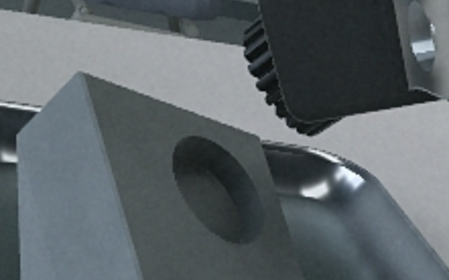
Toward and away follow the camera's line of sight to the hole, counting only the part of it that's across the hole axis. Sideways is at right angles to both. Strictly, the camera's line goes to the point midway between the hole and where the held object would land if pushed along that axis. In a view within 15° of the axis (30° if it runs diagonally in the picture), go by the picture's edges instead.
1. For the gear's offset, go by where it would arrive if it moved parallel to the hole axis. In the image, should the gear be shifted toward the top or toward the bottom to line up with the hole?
Toward the bottom
